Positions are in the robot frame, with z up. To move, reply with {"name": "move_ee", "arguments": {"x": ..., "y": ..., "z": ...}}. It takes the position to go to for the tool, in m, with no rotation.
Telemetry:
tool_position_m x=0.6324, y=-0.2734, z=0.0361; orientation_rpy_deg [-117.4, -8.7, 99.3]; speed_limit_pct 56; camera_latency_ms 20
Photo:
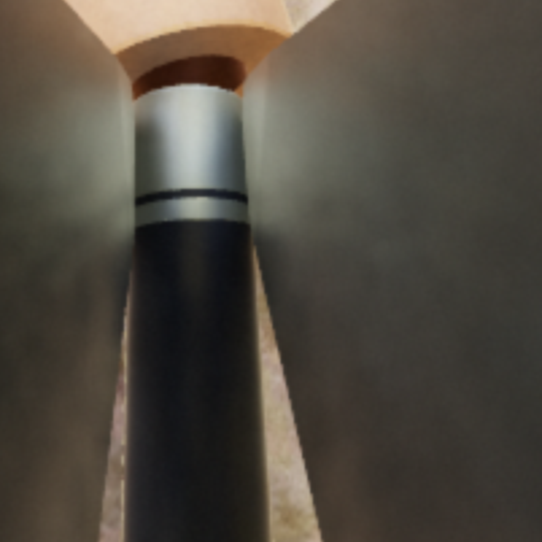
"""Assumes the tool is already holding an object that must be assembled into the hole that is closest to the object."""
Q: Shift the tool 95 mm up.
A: {"name": "move_ee", "arguments": {"x": 0.6324, "y": -0.2734, "z": 0.1311}}
